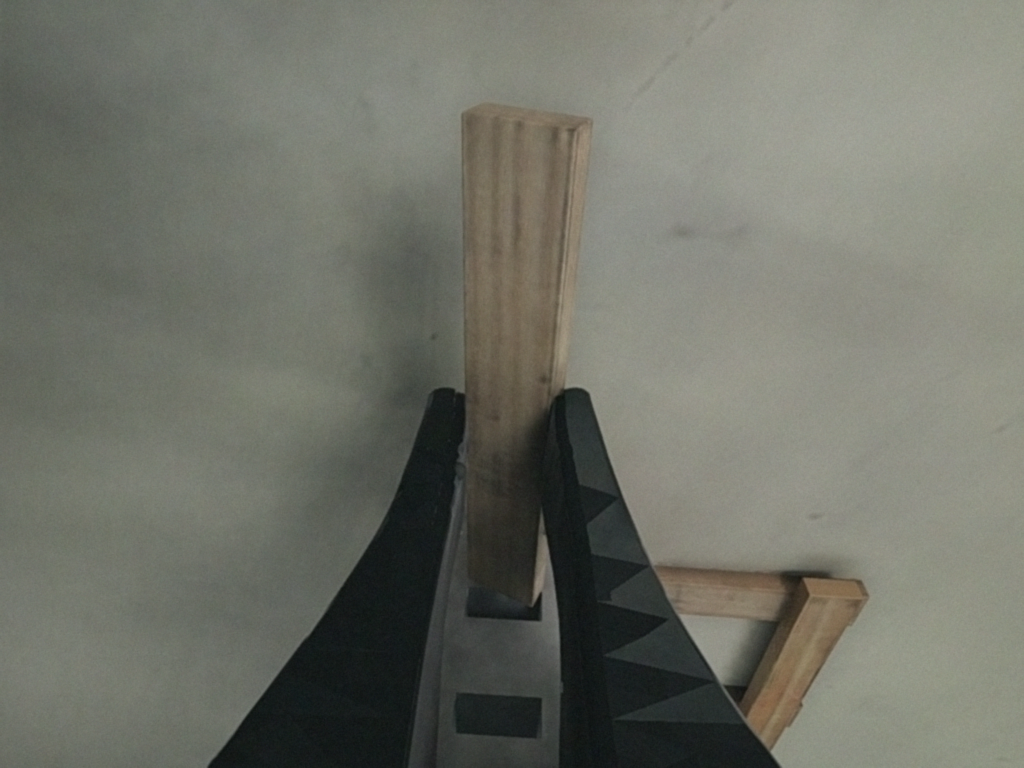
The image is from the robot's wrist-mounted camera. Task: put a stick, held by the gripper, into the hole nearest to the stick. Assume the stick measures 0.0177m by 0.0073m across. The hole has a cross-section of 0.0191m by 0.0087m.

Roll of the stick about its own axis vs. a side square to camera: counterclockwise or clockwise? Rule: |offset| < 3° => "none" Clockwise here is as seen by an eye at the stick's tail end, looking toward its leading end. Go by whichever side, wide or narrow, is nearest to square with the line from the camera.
clockwise
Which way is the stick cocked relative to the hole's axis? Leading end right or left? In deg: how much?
right, 1°
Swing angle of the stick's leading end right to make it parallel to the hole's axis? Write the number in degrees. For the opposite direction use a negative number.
-1
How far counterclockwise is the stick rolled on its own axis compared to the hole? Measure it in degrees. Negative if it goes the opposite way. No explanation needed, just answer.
-23
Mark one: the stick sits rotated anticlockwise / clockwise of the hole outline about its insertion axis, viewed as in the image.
clockwise
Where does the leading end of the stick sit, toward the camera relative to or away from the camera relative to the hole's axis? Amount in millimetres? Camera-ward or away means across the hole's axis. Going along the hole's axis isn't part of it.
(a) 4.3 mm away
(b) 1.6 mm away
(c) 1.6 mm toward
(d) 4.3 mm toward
b
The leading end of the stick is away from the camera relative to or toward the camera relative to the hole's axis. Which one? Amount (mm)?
away, 1.6 mm
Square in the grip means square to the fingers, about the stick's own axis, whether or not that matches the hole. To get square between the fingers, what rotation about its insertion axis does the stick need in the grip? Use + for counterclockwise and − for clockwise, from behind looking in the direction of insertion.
25°
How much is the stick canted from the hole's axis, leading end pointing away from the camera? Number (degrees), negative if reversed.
1
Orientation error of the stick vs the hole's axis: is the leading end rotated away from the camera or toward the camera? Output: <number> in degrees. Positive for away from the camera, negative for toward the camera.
1
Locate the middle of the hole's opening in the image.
[504, 603]
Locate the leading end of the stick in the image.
[505, 582]
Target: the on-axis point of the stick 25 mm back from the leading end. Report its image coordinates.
[508, 514]
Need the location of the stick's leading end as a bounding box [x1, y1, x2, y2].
[466, 558, 544, 608]
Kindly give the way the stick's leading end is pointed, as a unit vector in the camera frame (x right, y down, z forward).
[-0.04, 0.80, 0.60]
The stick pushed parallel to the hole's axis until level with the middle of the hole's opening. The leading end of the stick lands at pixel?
[504, 598]
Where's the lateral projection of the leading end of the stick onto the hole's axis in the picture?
[505, 587]
